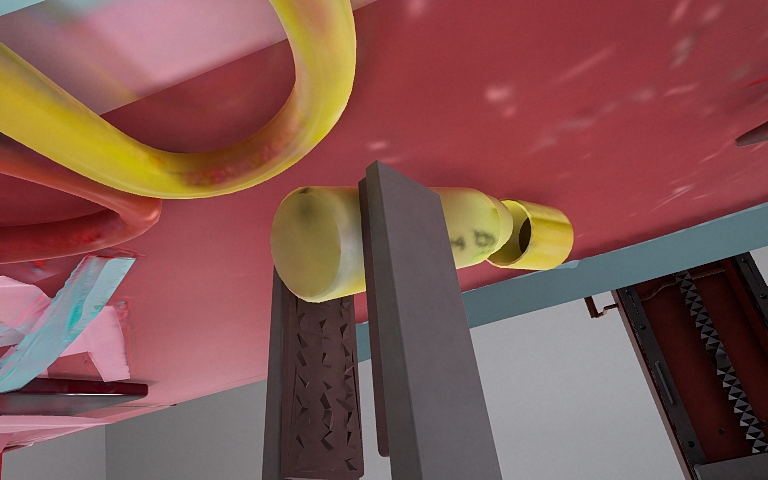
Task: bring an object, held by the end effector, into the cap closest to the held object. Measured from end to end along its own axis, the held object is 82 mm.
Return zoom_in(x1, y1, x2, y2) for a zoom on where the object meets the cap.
zoom_in(420, 150, 580, 310)
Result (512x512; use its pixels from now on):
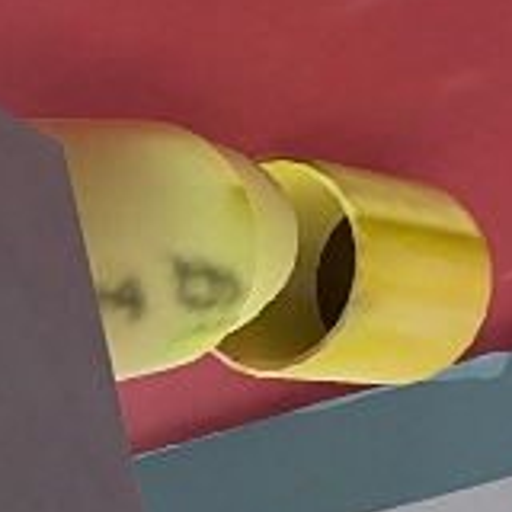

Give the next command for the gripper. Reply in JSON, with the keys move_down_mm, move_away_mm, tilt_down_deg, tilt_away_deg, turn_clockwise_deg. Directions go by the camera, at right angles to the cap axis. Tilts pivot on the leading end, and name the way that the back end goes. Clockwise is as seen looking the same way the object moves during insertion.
{"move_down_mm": 2.2, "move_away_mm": -0.5, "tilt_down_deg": -7, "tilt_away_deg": 12, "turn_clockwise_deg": 0}

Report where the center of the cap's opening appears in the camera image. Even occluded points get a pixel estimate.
[270, 264]

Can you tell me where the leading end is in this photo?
[220, 236]

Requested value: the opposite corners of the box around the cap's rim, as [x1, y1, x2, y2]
[192, 166, 356, 363]

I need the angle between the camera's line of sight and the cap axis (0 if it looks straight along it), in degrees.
36 degrees

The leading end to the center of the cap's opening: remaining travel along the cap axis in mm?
8.5 mm

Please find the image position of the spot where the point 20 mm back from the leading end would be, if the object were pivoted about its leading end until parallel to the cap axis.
[90, 216]

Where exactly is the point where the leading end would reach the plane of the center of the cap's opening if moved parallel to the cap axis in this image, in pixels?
[269, 243]

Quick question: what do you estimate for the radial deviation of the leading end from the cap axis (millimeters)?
2.3 mm
